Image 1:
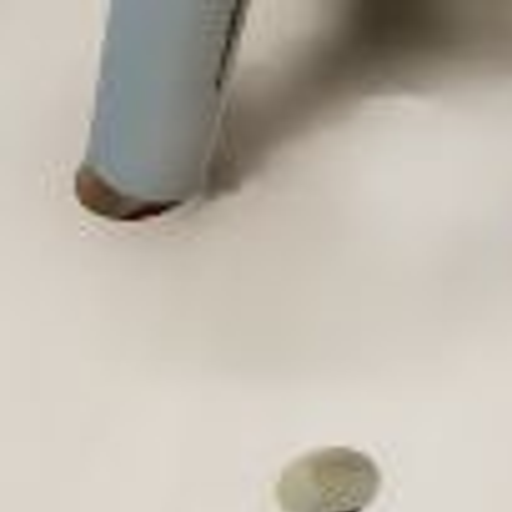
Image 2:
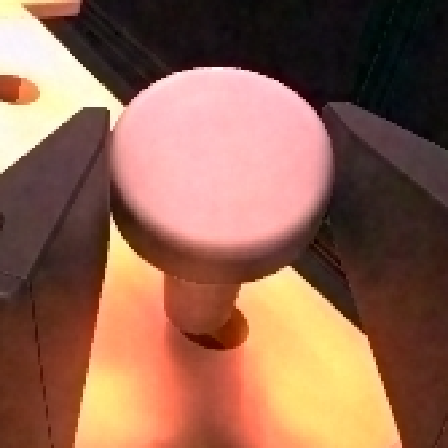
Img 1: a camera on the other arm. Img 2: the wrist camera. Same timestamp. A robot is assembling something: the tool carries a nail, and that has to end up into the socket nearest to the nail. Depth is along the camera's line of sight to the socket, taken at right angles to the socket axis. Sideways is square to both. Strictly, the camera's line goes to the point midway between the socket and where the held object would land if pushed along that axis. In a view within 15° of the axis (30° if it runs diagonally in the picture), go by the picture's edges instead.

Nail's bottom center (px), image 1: (146, 166)
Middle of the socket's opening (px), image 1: (137, 176)
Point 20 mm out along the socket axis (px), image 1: (85, 52)
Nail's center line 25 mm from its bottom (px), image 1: (178, 4)
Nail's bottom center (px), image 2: (198, 303)
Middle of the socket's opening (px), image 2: (212, 321)
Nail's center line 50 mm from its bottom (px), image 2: (220, 169)
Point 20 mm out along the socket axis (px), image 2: (242, 251)
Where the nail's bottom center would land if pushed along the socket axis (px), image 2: (192, 317)
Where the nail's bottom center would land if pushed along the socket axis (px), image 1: (157, 193)
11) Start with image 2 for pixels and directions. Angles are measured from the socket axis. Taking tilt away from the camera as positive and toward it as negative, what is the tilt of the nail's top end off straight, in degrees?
-25.7°
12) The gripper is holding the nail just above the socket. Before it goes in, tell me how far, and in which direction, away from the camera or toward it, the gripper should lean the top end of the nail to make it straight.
25.7 degrees, away from the camera
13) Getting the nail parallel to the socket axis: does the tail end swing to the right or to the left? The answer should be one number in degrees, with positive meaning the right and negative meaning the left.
+4.5
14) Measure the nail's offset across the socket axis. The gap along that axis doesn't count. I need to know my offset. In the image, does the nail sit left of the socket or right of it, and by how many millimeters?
Left of it, 4.1 mm
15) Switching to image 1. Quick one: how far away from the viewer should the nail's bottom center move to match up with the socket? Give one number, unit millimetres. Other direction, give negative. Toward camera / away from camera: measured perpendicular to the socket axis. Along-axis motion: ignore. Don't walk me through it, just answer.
+4.1
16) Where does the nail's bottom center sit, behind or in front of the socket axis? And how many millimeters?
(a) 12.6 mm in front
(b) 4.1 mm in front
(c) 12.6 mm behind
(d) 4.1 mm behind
b
